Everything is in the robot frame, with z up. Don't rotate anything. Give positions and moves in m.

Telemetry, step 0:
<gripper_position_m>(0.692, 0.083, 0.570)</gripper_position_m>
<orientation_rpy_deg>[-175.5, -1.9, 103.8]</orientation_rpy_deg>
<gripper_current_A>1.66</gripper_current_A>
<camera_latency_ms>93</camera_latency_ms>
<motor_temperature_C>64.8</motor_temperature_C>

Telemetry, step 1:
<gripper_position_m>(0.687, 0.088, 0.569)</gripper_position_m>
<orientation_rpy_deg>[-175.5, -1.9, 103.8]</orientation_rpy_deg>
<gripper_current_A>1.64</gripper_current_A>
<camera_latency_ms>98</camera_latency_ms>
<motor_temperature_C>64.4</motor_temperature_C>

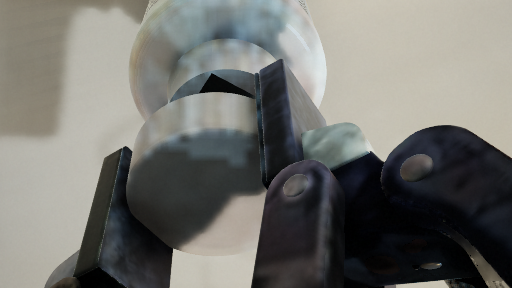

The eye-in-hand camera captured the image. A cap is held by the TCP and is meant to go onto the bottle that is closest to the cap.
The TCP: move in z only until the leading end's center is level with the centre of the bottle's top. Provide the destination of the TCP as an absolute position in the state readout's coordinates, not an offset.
(0.687, 0.088, 0.559)
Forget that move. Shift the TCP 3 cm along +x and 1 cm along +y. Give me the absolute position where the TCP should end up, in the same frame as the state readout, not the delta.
(0.717, 0.098, 0.569)
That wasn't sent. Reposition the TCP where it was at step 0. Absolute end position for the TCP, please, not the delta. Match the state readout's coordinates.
(0.692, 0.083, 0.570)
